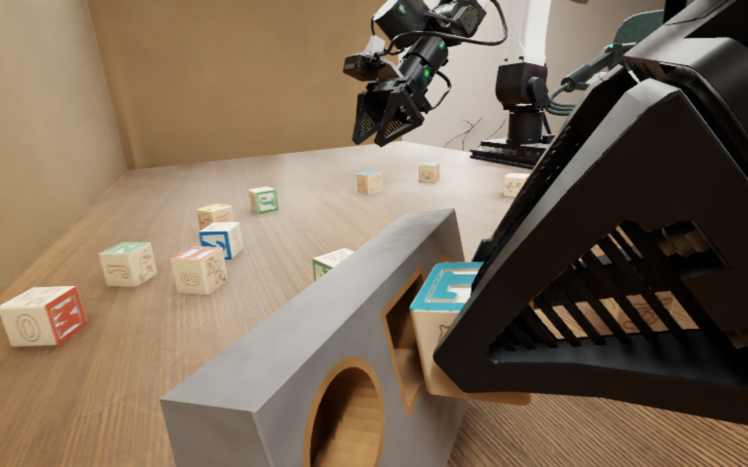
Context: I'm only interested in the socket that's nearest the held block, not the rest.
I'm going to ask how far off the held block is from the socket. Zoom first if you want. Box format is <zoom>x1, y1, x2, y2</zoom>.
<zoom>250, 220, 490, 460</zoom>
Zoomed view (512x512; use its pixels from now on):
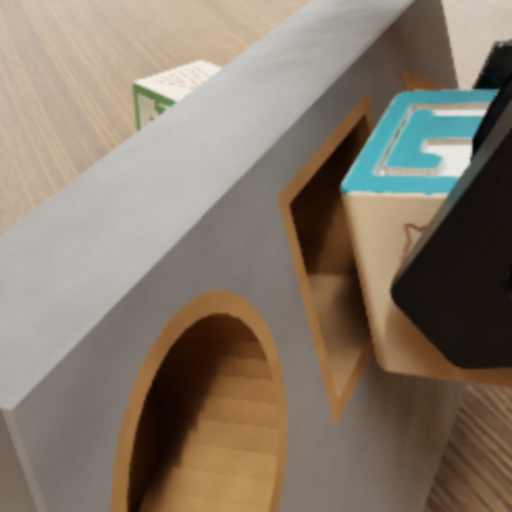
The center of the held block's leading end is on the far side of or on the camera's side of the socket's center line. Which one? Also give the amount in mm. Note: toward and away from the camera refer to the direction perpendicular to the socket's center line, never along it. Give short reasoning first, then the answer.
Leading end at [385, 222], socket at [352, 245]
Gap along the axis ≈ 6.4 mm
Pushed straight in, it lands at [346, 222]
Its miss has a component of 5.8 px towards the camera
Scale that way ≈ 2.58 px/mm
Offset = 5.8 / 2.58 = 2.2 mm
Final answer: 2.2 mm to the camera's side
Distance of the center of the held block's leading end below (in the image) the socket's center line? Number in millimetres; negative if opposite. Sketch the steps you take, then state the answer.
Leading end at [385, 222], socket at [352, 245]
Gap along the axis ≈ 6.4 mm
Pushed straight in, it lands at [346, 222]
Its miss has a component of 22.9 px up in the image
Scale that way ≈ 6.6 px/mm
Offset = 22.9 / 6.6 = 3.5 mm
Final answer: -3.5
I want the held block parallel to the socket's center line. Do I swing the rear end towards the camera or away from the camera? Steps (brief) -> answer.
If it were straight, the held block would be seen about 69° from end-on
It's seen about 71° from end-on
Its rear end leans 71 - 69 = 2° away from the camera, so its leading end points towards the camera
Final answer: towards
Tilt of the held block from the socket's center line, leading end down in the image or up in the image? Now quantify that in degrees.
2° up
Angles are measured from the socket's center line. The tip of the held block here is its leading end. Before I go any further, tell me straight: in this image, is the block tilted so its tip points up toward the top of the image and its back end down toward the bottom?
Yes
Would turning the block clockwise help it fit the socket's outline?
Yes.
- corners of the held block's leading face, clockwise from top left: [396, 90], [425, 247], [373, 370], [334, 190]
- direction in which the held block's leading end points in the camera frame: [-0.89, 0.05, 0.44]
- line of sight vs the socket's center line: 67°
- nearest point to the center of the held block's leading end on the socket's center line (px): [391, 246]
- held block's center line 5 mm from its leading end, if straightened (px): [417, 222]
